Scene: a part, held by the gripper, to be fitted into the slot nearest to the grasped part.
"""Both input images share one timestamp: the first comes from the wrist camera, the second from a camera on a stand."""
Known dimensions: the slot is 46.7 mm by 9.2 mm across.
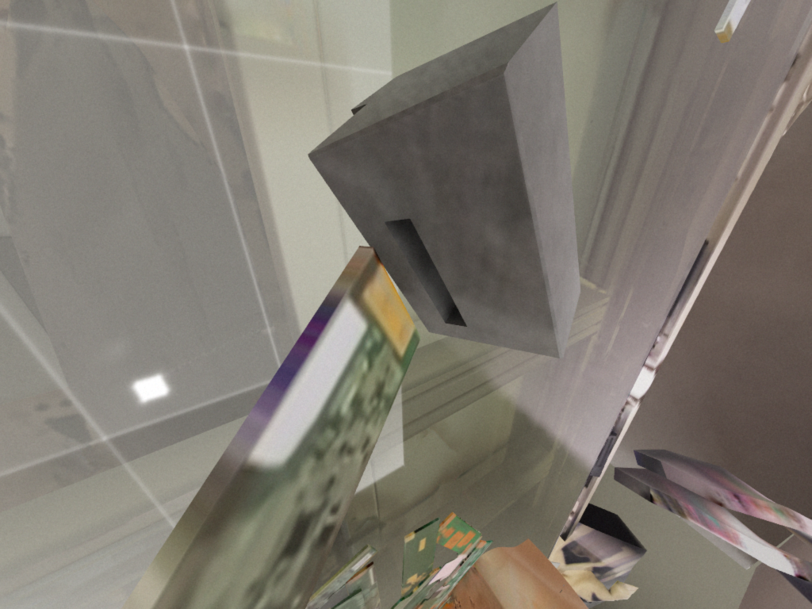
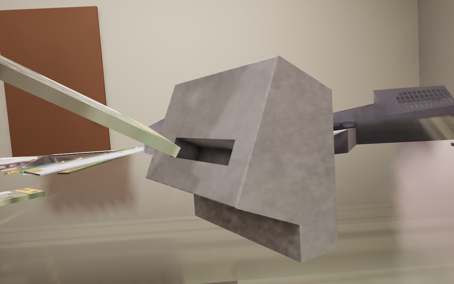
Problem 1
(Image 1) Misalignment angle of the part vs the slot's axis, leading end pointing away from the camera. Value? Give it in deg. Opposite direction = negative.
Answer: +2
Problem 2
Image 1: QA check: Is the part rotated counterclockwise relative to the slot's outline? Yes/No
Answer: No
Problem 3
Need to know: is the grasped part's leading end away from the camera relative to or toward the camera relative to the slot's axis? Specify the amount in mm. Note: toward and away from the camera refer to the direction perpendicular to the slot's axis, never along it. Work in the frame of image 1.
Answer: toward, 5 mm
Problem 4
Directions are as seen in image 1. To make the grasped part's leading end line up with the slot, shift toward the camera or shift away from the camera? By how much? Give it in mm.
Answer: away, 5 mm
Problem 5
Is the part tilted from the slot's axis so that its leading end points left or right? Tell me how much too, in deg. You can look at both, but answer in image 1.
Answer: left, 5 degrees
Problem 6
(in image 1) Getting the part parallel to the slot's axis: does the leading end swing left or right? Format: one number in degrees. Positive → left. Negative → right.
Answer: -5
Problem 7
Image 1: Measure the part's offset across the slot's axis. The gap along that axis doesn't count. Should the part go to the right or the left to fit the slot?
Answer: It should go to the right.
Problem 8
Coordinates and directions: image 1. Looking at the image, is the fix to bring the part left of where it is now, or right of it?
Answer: The fix is to bring it right.
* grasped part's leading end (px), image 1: (397, 299)
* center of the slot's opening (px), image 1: (431, 281)
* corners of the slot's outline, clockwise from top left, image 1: (384, 221), (410, 218), (467, 326), (445, 323)
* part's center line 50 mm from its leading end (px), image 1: (293, 503)
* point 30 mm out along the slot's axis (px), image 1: (383, 363)
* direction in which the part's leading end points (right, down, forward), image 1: [0.38, -0.80, 0.47]
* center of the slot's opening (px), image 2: (198, 149)
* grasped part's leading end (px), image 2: (158, 138)
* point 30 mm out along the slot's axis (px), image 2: (126, 123)
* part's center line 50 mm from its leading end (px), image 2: (19, 74)
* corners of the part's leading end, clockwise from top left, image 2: (145, 124), (180, 147), (175, 157), (141, 132)
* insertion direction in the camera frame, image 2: [0.78, 0.31, 0.54]
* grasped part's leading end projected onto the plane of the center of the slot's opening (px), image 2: (188, 149)
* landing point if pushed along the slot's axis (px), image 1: (419, 263)
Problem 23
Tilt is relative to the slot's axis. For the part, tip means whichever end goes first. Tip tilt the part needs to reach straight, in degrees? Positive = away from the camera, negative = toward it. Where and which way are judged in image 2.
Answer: -2°
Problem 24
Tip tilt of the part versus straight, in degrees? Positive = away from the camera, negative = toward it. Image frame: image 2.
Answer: +2°
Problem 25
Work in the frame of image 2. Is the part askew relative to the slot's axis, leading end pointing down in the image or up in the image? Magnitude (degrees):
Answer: down, 5 degrees
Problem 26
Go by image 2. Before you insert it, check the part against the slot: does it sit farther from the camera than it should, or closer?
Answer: Farther
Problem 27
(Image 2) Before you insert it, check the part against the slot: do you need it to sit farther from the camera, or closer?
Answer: Closer
